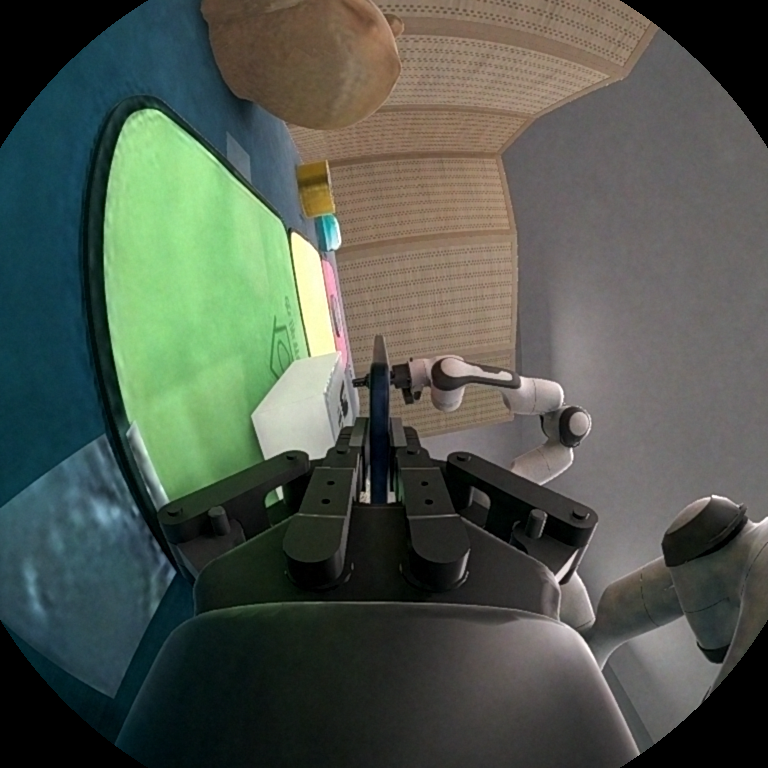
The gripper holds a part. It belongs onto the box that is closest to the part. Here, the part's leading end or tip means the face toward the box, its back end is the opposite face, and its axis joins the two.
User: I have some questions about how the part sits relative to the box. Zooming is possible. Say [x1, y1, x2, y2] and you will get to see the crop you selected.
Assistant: [180, 230, 500, 550]
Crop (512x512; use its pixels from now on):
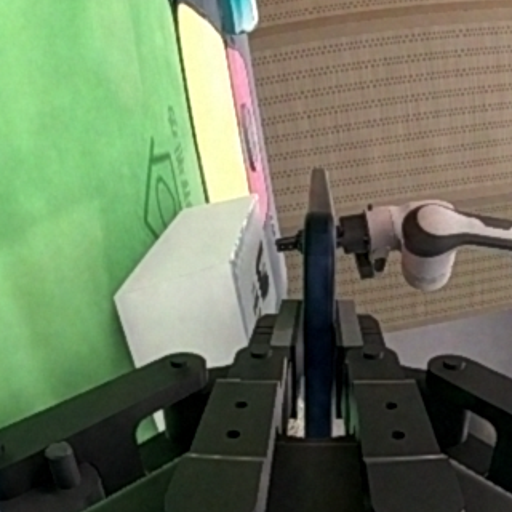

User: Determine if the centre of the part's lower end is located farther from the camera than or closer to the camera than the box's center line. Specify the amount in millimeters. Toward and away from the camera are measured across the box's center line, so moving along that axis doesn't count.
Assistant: Can't tell exactly from this view: somewhere between 16 mm closer and 10 mm farther. A closer look or another angle would help.

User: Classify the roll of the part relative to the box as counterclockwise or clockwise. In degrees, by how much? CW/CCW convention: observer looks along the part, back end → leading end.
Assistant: 2 degrees clockwise

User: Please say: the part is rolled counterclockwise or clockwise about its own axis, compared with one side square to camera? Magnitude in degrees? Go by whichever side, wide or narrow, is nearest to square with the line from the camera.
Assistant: 18 degrees counterclockwise

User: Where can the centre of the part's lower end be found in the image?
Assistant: (308, 275)

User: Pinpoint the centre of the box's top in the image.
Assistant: (260, 283)

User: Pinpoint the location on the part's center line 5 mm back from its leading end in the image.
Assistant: (319, 275)

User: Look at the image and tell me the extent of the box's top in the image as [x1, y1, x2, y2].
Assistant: [231, 192, 276, 421]

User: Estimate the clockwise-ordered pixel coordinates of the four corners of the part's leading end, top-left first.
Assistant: (311, 166), (310, 297), (304, 475), (302, 222)

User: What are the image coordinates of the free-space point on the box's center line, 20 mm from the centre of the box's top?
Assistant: (303, 276)

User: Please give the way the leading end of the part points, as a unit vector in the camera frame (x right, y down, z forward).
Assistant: [-1.00, -0.01, -0.02]

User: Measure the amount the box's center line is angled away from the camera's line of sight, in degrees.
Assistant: 83

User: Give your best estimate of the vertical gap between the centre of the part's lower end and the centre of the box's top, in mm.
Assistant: 22

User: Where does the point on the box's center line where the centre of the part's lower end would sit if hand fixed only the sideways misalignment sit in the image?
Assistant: (308, 275)

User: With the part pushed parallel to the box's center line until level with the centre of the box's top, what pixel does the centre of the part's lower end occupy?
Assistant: (259, 283)
